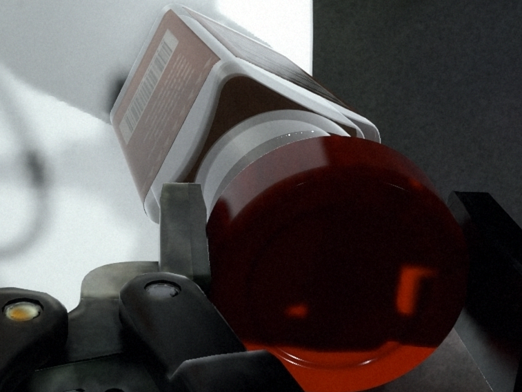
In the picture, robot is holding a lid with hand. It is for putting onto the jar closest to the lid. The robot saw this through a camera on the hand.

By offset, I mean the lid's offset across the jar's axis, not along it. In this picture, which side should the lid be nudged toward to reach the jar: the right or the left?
It should be nudged toward the right.
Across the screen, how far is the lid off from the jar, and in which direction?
0.8 mm to the left
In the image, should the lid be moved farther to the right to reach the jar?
Yes
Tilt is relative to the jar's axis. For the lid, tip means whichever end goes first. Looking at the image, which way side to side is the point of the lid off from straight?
Right
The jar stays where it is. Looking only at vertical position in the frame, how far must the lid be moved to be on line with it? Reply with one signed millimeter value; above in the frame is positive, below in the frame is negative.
-1.7 mm
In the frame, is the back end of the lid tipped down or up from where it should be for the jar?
down
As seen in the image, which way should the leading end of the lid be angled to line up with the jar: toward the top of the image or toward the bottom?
bottom
